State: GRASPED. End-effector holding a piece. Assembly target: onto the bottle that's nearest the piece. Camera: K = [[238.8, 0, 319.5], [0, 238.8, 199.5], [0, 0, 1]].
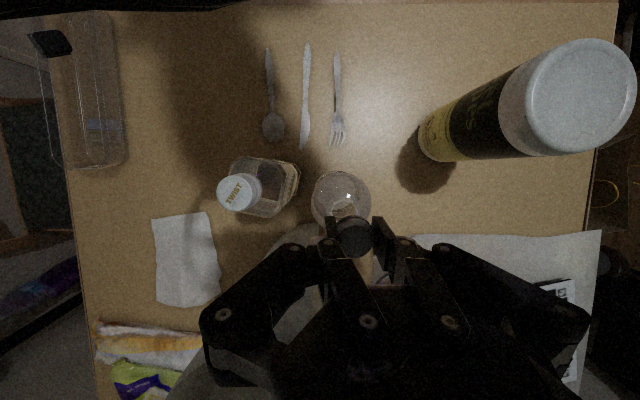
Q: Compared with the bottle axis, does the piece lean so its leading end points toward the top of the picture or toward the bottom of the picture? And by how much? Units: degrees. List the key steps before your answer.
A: Leading end at (352, 234)
10 mm back along its center line: (354, 241)
If it were straight, that would be at (354, 238)
The difference has a component of 2.5 px toward the bottom of the picture
At about 1.43 px/mm, that's 2.5 / 1.43 = 1.7 mm
Its rear end leans asin(1.7 / 10) = 10° that way, so its leading end points toward the top of the picture
So: 10° up

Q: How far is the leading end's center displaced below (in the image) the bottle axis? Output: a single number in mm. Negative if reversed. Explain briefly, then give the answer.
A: Leading end at (352, 234), bottle at (344, 212)
Gap along the axis ≈ 39.0 mm
Pushed straight on, it lands at (347, 222)
Its miss has a component of 9.5 px toward the bottom of the picture
Scale that way ≈ 1.12 px/mm
Offset = 9.5 / 1.12 = 8.5 mm
So: 8.5

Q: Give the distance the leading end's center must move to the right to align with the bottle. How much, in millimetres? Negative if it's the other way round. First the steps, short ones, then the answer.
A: Leading end at (352, 234), bottle at (344, 212)
Gap along the axis ≈ 39.0 mm
Pushed straight on, it lands at (347, 222)
Its miss has a component of 3.1 px to the right
Scale that way ≈ 1.14 px/mm
Offset = 3.1 / 1.14 = 2.7 mm
So: -2.7
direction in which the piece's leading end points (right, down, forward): [-0.04, -0.31, 0.95]
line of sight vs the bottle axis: 12°
